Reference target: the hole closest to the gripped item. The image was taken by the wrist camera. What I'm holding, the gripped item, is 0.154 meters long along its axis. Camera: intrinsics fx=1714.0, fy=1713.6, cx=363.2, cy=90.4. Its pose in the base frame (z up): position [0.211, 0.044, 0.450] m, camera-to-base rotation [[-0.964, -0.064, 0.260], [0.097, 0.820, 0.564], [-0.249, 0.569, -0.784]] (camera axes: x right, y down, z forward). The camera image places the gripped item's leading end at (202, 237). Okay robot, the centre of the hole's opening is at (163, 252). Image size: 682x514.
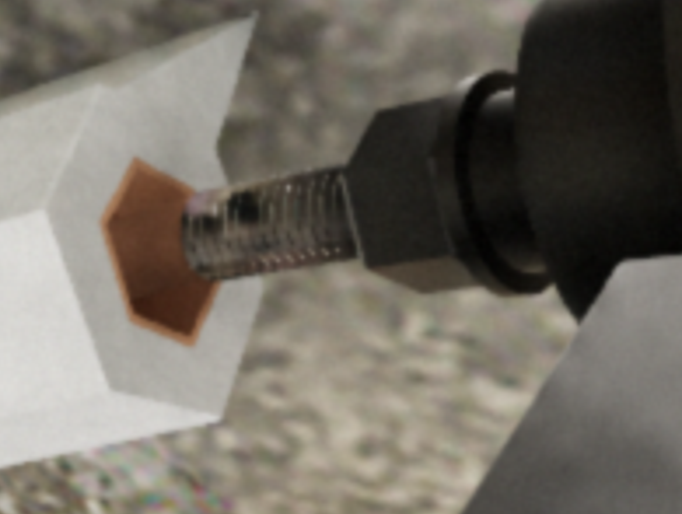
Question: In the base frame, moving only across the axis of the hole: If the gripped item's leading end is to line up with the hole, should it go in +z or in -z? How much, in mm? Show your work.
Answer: Move down in the image ≈ 0.4 mm, along [-0.33, 0.78, 0.53]
Move away from the camera ≈ 3.1 mm, along [-0.21, 0.49, -0.85]
z: 0.4 × 0.53 + 3.1 × -0.85 = -2.4 mm
Answer: 2.4 mm -z
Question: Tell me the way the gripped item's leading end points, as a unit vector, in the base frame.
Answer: [0.91, 0.39, -0.14]
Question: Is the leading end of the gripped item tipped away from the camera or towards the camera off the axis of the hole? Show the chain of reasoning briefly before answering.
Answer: If it were straight, the gripped item would be seen about 56° from end-on
It's seen about 49° from end-on
Its rear end leans 56 - 49 = 7° towards the camera, so its leading end points away from the camera
Answer: Away
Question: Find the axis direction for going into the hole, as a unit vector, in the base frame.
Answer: [0.92, 0.39, 0.00]
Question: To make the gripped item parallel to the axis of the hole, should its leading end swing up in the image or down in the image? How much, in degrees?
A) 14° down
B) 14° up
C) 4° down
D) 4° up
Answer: C
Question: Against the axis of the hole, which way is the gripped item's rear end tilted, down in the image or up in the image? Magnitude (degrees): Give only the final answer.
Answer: 4° down
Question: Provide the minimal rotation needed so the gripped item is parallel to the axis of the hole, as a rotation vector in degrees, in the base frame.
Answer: [3, -7, 0]
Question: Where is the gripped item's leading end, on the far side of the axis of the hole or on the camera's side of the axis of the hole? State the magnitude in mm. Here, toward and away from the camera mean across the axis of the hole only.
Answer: 3.1 mm to the camera's side
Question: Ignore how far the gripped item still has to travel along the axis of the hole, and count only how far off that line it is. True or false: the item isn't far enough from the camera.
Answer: True
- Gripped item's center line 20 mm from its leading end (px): (401, 202)
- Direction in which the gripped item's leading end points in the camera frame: [-0.80, 0.18, 0.57]
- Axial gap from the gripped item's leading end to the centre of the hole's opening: 6.4 mm
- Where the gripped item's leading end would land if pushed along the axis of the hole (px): (141, 253)
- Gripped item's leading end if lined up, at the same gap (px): (223, 236)
